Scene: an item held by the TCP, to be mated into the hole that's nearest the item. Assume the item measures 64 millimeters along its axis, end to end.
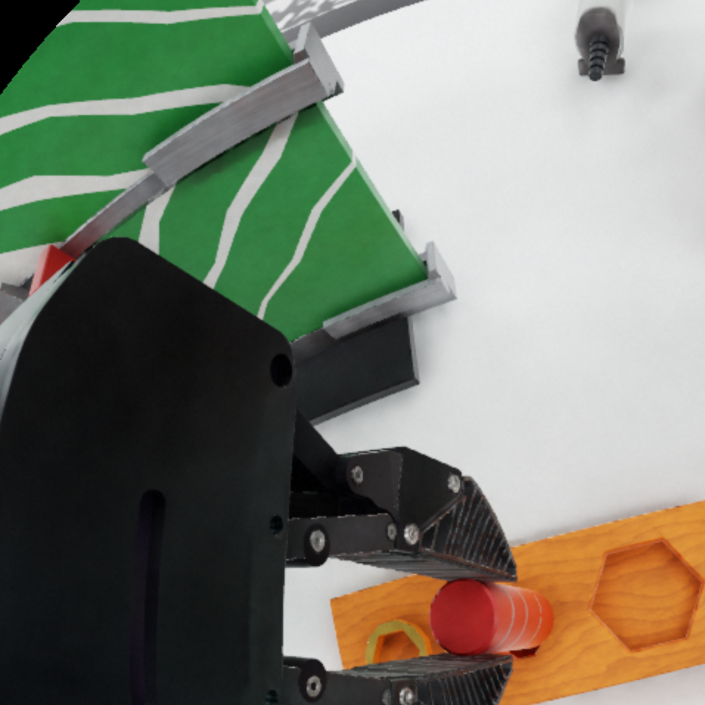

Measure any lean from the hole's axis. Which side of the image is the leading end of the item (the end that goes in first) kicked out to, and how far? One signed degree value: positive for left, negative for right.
-5°
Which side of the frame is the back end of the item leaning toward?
Left
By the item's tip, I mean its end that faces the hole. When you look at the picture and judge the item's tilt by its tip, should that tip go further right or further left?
The tip should go further left.
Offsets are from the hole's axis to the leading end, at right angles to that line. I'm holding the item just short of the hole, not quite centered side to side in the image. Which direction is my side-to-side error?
Rightward.
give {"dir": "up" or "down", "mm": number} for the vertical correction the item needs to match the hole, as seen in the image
{"dir": "down", "mm": 3.5}
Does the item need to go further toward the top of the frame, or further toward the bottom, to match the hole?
Further toward the bottom
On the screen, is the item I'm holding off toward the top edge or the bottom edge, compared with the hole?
top
